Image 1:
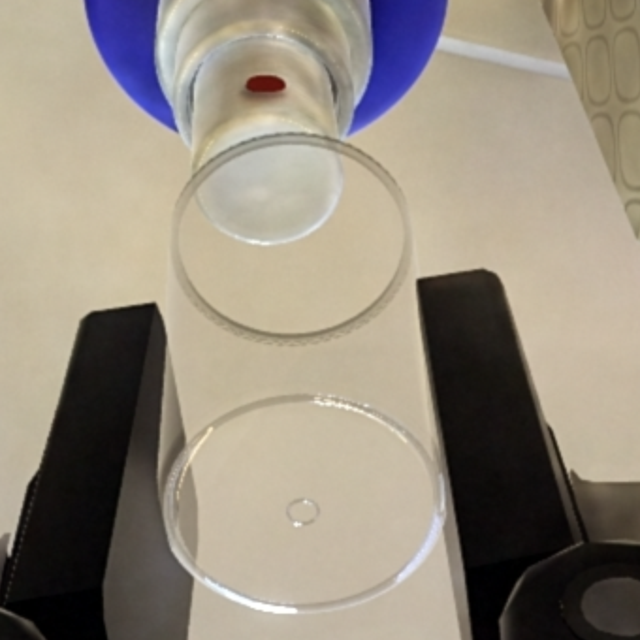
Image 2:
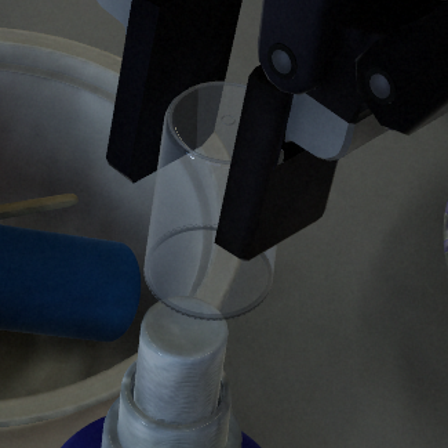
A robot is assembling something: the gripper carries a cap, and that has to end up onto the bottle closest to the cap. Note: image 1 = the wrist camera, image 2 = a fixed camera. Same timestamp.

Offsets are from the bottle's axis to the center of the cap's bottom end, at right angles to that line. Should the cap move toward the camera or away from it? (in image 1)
away
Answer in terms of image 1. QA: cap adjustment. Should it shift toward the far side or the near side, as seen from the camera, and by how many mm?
Far side, 2.1 mm
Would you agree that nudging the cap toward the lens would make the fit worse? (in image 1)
Yes
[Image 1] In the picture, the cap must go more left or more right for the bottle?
More left
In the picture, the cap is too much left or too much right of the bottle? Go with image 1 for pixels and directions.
Too much right
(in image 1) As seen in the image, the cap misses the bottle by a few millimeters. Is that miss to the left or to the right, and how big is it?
To the right, 2.3 mm
